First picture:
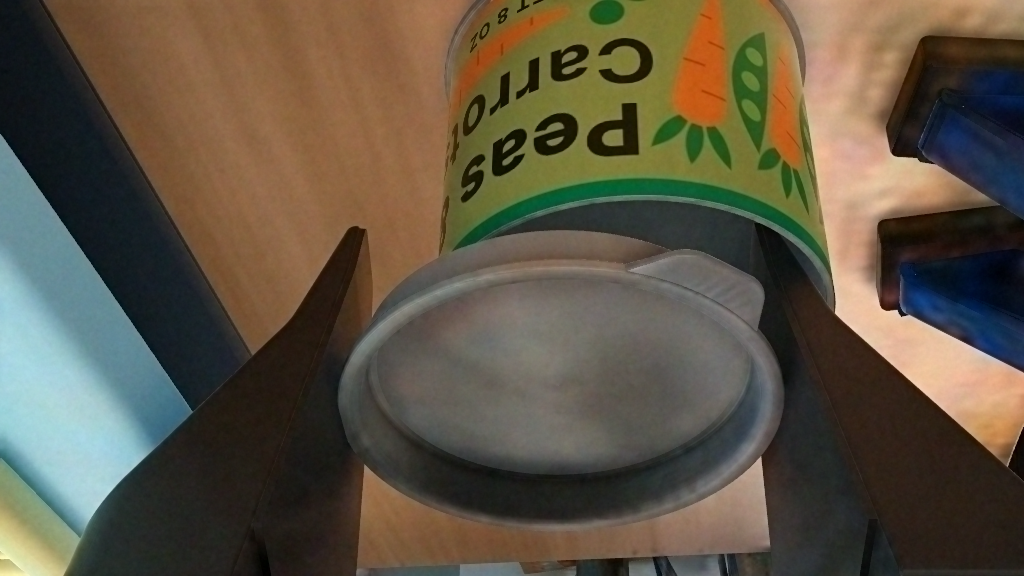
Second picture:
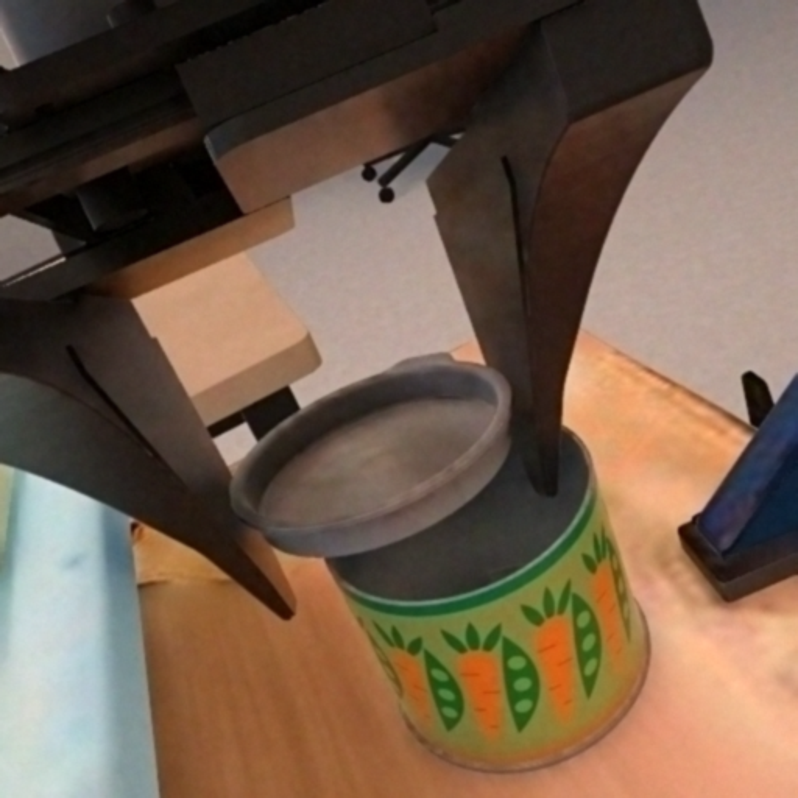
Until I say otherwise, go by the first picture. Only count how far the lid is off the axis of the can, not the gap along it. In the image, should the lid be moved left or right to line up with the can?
Right
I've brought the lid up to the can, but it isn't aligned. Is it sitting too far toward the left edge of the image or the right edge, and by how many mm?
The left edge, 12 mm
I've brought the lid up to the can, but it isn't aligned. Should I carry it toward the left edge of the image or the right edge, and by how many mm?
The right edge, 12 mm
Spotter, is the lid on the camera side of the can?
Yes
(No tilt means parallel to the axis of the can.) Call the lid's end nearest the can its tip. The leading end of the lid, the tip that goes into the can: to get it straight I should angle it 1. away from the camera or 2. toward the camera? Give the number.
2
